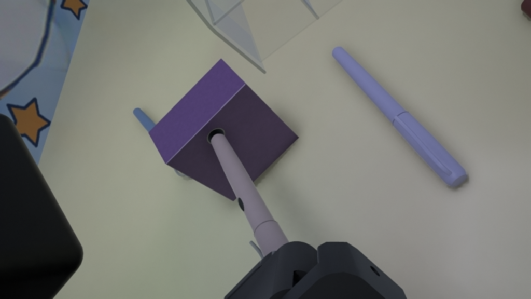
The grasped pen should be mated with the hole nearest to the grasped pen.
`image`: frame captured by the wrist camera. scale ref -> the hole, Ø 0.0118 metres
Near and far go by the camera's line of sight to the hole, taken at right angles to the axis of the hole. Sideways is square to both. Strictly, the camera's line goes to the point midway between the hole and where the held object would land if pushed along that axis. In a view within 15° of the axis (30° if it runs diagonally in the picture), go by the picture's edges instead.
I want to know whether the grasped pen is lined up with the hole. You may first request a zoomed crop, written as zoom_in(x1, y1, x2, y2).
zoom_in(170, 100, 270, 200)
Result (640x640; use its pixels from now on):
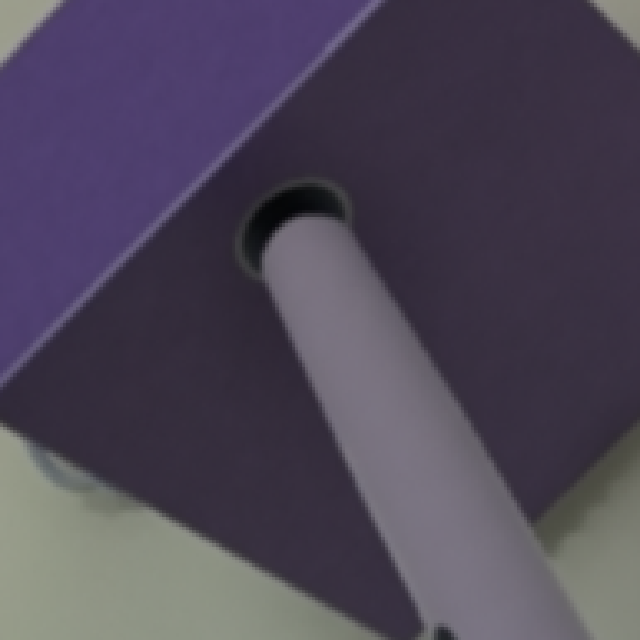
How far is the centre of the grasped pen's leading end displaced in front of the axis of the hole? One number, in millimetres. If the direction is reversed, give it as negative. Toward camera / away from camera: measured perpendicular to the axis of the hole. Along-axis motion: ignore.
+5
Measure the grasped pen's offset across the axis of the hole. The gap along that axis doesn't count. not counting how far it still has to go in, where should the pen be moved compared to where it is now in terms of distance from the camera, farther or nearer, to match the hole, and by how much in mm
farther, 5 mm
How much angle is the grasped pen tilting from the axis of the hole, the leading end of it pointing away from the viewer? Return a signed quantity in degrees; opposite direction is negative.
+9
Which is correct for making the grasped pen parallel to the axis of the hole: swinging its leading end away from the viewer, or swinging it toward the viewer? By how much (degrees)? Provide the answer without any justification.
Toward, 9 degrees
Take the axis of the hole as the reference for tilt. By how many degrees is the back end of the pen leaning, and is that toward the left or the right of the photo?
5°, toward the left.
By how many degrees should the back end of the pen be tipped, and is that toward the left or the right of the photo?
5°, toward the right.
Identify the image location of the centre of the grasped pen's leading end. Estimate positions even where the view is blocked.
[304, 247]
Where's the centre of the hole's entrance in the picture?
[294, 231]
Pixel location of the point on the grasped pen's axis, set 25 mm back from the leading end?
[378, 388]
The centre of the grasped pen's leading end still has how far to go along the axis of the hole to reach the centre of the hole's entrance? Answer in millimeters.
8 mm
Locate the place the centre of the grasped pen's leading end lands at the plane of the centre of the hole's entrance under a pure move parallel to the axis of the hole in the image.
[272, 205]
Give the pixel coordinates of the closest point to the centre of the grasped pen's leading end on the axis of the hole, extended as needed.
[325, 273]
